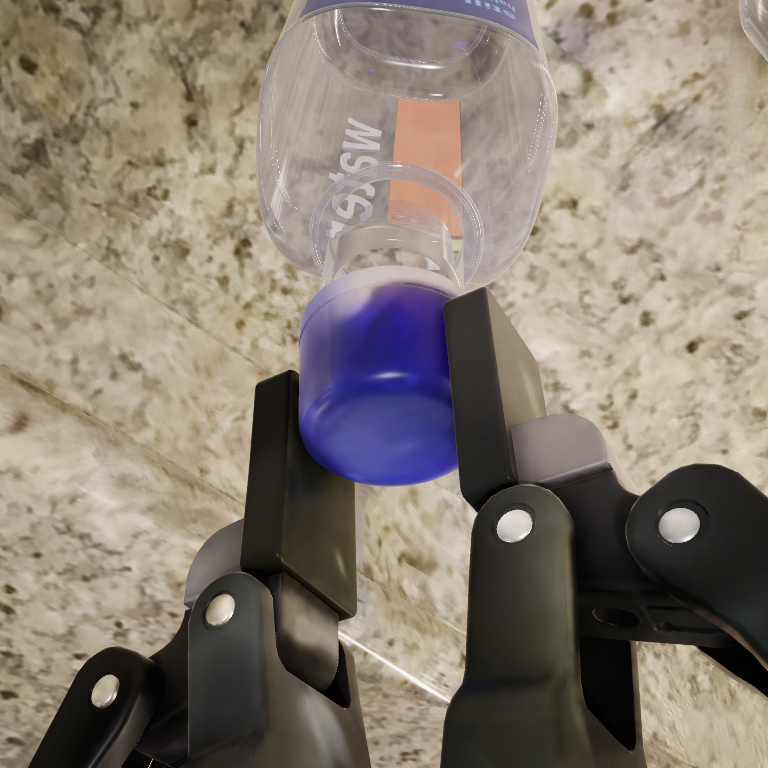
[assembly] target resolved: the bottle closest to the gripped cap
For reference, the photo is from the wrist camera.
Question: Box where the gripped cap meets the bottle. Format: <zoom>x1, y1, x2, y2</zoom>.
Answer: <zoom>210, 150, 590, 530</zoom>
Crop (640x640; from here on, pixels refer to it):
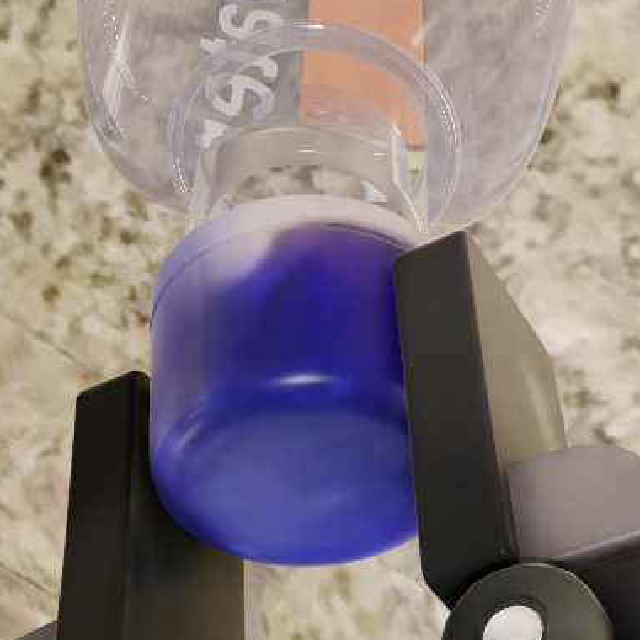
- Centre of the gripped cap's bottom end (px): (302, 305)
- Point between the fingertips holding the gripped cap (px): (315, 368)
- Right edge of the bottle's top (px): (429, 264)
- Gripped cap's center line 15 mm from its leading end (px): (309, 419)
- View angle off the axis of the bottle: 35°
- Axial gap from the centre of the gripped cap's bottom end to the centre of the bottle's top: 5 mm
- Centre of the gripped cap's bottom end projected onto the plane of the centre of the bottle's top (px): (304, 277)
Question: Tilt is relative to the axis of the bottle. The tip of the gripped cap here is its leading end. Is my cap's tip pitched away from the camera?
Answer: No.
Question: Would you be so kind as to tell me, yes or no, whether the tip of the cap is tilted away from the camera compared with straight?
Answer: No
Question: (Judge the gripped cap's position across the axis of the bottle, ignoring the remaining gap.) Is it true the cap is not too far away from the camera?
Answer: No
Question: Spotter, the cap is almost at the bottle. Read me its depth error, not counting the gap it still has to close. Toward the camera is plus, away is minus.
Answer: -3 mm
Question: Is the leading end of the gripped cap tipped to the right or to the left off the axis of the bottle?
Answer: Left
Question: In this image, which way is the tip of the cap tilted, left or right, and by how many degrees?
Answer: Left, 6 degrees
